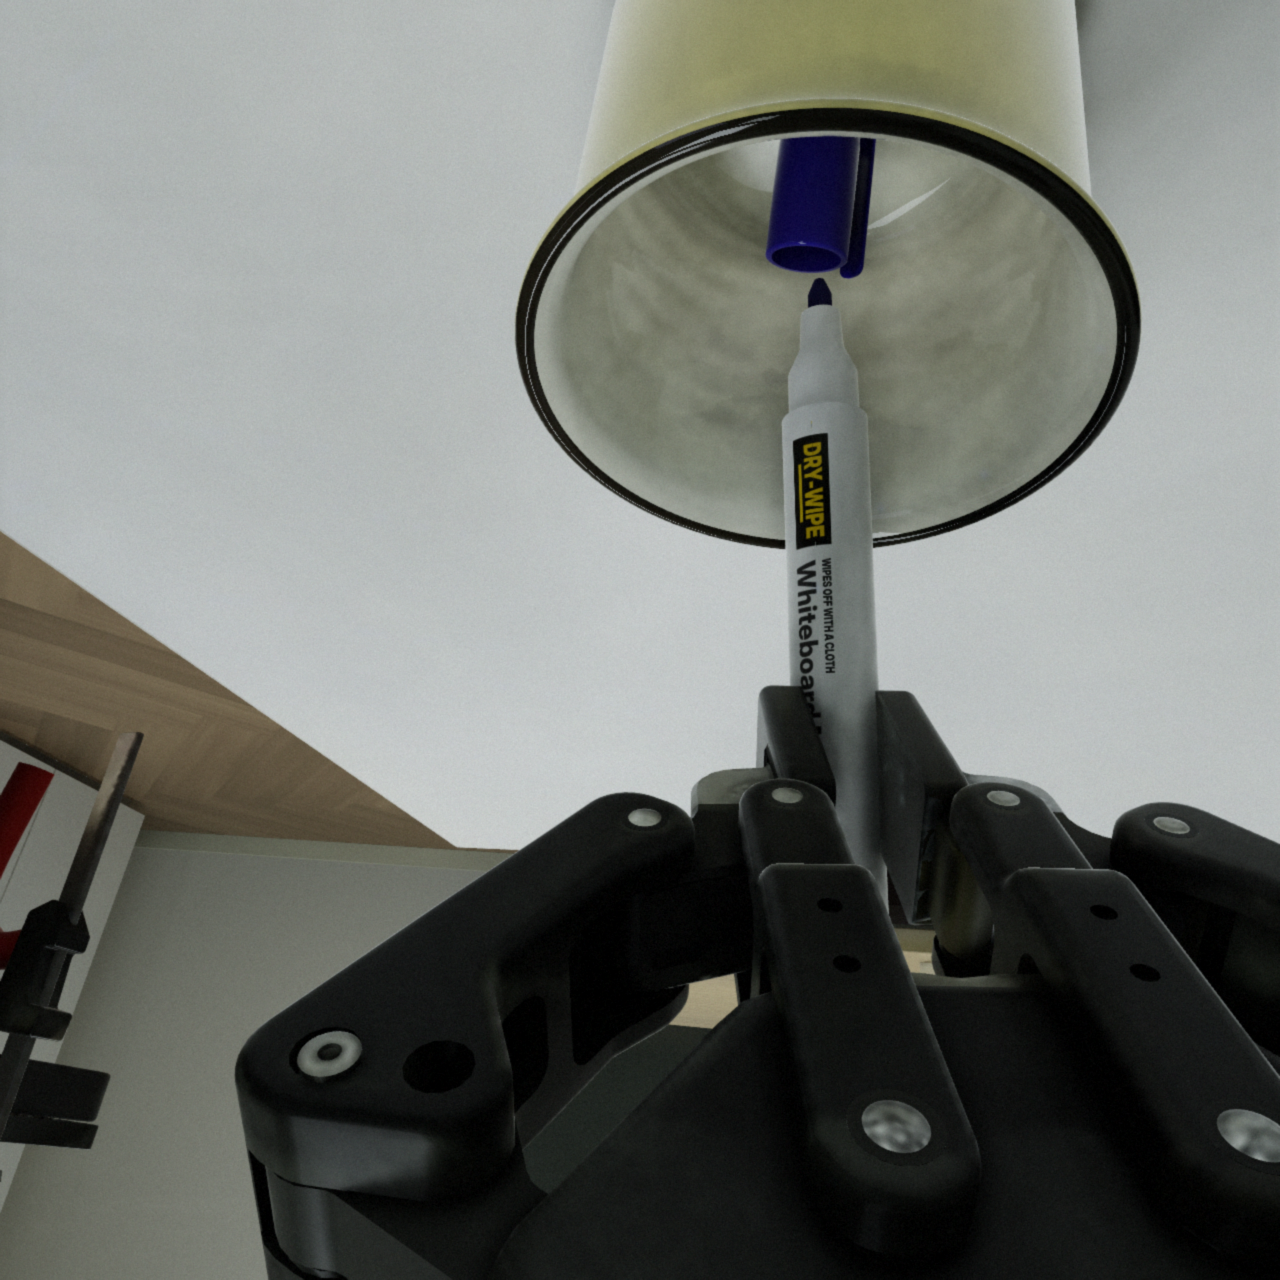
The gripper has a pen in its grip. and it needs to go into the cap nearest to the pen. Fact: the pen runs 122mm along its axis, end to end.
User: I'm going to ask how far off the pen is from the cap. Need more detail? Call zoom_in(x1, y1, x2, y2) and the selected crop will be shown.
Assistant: zoom_in(710, 150, 990, 430)
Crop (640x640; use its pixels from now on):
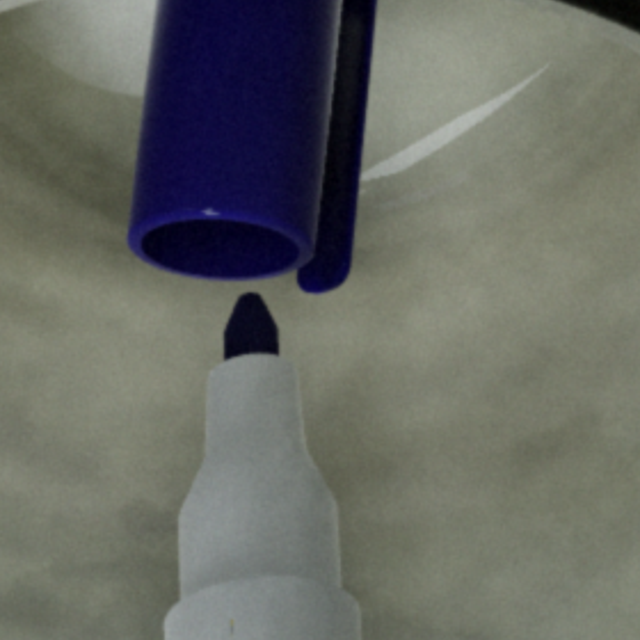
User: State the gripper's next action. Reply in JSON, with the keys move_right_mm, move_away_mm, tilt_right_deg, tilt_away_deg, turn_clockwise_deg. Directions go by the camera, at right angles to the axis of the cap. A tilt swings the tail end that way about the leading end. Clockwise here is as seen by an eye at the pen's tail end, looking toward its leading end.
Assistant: {"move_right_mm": -2.9, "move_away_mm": 5.0, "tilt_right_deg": -8, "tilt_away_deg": 13, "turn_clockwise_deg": 0}
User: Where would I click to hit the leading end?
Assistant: [249, 293]
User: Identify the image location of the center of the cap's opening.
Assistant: [219, 248]
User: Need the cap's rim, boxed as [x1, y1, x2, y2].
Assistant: [140, 219, 299, 276]
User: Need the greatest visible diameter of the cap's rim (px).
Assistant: 159 px
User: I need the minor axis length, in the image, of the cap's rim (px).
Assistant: 57 px
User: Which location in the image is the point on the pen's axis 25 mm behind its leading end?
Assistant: [259, 578]
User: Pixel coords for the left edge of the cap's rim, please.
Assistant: [140, 243]
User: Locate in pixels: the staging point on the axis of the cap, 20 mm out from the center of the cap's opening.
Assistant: [191, 488]
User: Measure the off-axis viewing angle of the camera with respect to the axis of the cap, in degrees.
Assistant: 70°
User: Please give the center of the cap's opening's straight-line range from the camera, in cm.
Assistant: 20.9 cm
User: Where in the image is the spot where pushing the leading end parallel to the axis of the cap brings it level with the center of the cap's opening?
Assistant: [256, 229]
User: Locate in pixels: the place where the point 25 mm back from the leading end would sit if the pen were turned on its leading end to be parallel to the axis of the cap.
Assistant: [212, 600]
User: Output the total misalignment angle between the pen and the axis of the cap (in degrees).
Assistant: 16°
